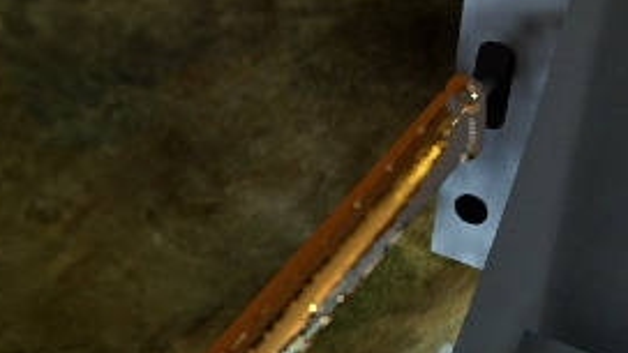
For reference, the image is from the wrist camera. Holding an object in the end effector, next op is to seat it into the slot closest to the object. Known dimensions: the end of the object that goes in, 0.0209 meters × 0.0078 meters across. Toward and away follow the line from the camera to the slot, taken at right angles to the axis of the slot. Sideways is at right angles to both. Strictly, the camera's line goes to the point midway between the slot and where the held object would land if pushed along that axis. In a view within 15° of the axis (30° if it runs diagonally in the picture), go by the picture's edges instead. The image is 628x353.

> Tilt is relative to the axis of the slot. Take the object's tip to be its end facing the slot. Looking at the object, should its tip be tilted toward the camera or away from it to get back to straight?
away
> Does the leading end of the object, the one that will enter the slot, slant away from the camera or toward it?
toward
